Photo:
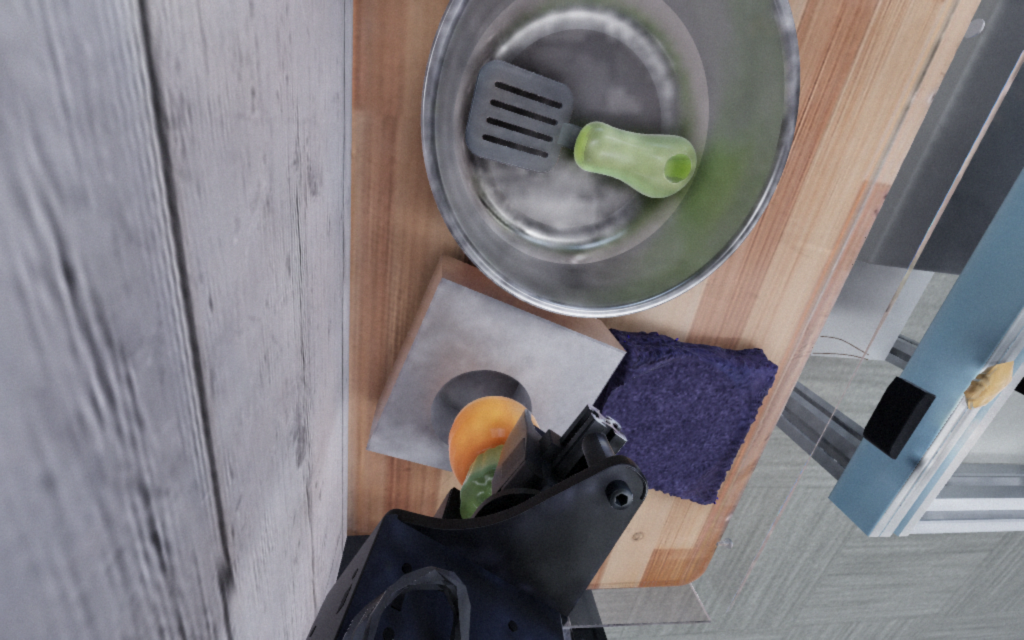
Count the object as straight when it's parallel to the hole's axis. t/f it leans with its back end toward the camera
true
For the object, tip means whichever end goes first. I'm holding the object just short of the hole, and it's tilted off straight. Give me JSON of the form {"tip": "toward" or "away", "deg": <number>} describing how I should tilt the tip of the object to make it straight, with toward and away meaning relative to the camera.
{"tip": "toward", "deg": 8}
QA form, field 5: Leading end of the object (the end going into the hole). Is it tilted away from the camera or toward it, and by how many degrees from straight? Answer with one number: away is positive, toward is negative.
8°
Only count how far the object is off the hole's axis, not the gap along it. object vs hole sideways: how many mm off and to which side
3.5 mm, right
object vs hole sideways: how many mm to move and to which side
3.5 mm, left
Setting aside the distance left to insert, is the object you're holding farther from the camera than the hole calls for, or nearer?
Farther
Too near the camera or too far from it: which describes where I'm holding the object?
Too far from it.
